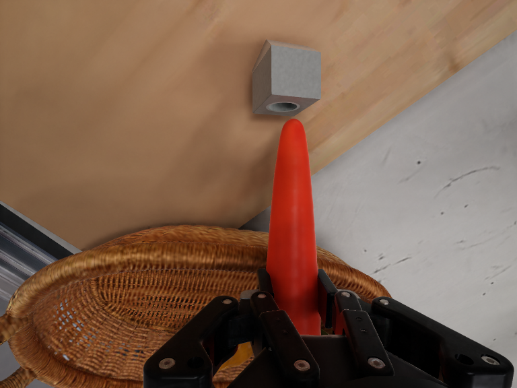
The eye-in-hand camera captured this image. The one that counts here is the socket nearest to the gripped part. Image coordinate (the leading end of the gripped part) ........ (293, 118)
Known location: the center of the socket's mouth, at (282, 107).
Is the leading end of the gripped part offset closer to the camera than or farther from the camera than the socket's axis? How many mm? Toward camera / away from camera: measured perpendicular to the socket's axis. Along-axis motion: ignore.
Hard to tell from this view: somewhere between 3.0 mm closer and 7.0 mm farther. A closer look or another angle would help.
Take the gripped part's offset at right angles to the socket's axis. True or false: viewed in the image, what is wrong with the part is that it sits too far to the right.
True
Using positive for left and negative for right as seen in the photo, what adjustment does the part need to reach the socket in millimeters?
+6.8 mm
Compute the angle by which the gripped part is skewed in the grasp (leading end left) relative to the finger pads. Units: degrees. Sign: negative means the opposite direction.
2
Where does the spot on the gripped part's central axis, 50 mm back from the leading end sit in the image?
(294, 193)
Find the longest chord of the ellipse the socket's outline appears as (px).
28 px
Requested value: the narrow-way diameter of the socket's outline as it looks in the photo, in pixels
8 px
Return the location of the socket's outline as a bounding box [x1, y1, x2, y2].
[268, 102, 297, 111]
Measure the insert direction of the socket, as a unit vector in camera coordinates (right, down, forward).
[-0.01, -1.00, 0.00]
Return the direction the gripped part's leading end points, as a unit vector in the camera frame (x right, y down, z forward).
[-0.02, -1.00, -0.02]
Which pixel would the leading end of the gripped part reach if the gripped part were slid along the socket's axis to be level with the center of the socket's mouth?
(293, 106)
